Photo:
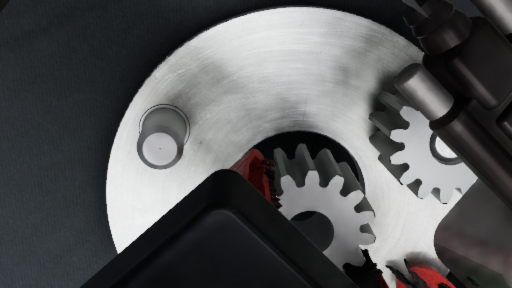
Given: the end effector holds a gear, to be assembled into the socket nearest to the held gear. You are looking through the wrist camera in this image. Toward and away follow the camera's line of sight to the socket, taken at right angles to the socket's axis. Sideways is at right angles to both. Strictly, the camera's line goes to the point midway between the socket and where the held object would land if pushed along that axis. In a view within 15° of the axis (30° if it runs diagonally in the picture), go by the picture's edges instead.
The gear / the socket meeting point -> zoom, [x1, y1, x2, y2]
[180, 38, 430, 288]
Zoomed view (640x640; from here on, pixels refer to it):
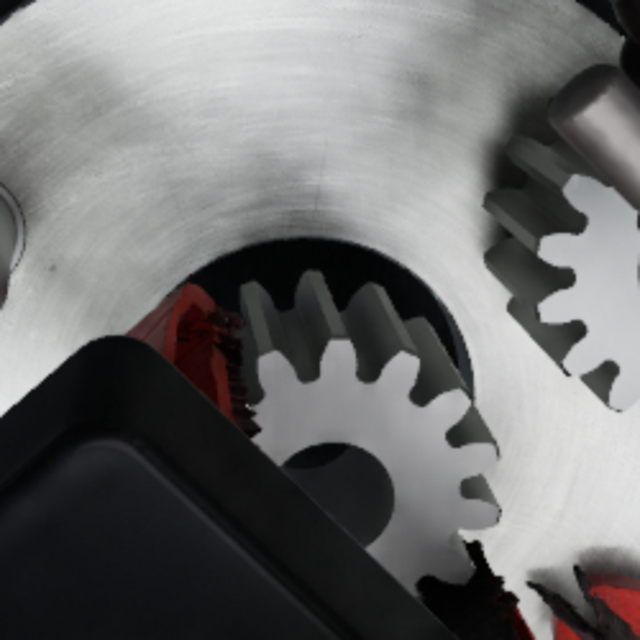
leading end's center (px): (304, 417)
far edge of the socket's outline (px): (359, 558)
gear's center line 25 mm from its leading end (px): (329, 499)
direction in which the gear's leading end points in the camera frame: [-0.06, -0.30, 0.95]
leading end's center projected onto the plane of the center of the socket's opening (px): (293, 391)
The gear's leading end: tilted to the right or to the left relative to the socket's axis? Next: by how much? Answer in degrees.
right, 2°
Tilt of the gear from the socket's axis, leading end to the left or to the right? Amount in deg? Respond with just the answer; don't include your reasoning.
right, 2°
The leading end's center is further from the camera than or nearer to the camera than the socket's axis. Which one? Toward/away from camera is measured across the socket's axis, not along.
nearer
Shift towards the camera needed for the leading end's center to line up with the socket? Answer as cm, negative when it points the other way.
-0.29
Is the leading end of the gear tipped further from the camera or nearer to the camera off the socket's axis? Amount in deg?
nearer, 1°
